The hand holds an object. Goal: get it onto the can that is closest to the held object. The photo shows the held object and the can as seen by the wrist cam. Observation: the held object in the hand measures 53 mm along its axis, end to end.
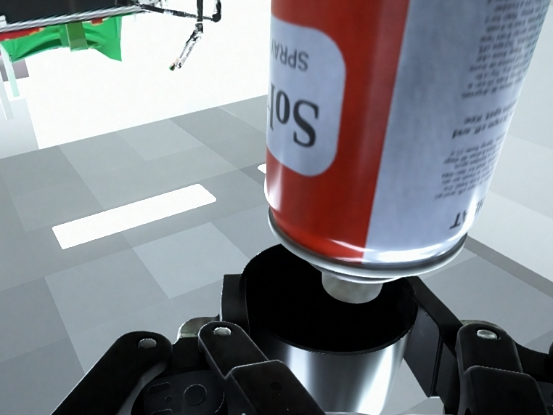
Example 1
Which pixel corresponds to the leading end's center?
[325, 288]
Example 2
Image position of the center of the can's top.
[350, 286]
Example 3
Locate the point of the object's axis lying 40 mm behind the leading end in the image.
[311, 373]
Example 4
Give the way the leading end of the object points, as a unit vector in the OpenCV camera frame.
[-0.05, -0.80, -0.59]
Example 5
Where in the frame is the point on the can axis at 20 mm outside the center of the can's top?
[342, 333]
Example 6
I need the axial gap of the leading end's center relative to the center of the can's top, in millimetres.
2.3 mm
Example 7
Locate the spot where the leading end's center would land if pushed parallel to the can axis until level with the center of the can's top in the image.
[325, 282]
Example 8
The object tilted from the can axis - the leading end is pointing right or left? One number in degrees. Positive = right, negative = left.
+1
